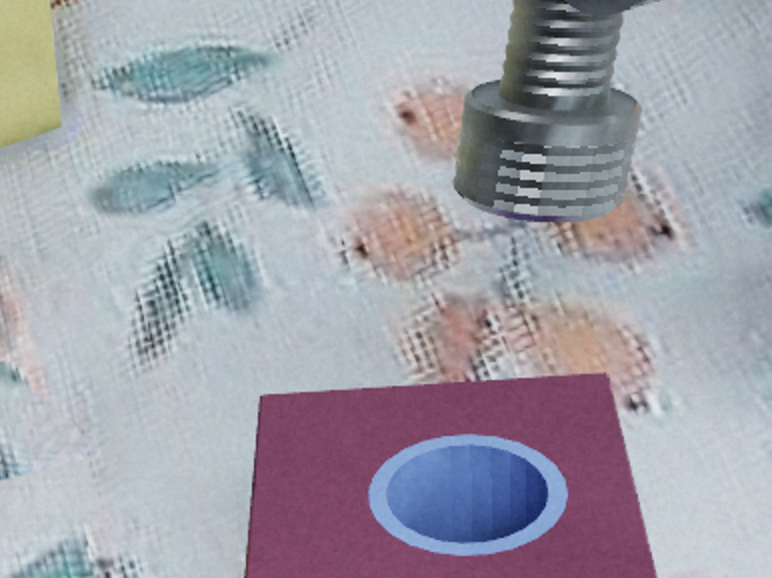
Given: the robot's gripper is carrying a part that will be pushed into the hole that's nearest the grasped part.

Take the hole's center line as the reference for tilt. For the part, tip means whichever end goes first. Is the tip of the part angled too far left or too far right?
Too far left
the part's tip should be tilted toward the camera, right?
no
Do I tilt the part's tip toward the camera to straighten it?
No.
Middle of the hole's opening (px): (465, 492)
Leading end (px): (535, 198)
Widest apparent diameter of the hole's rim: 163 px
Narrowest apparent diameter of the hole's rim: 98 px
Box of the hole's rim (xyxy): [386, 444, 548, 543]
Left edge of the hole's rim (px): (386, 492)
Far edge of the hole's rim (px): (466, 444)
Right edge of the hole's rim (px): (548, 491)
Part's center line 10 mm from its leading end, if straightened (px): (536, 103)
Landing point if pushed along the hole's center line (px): (534, 484)
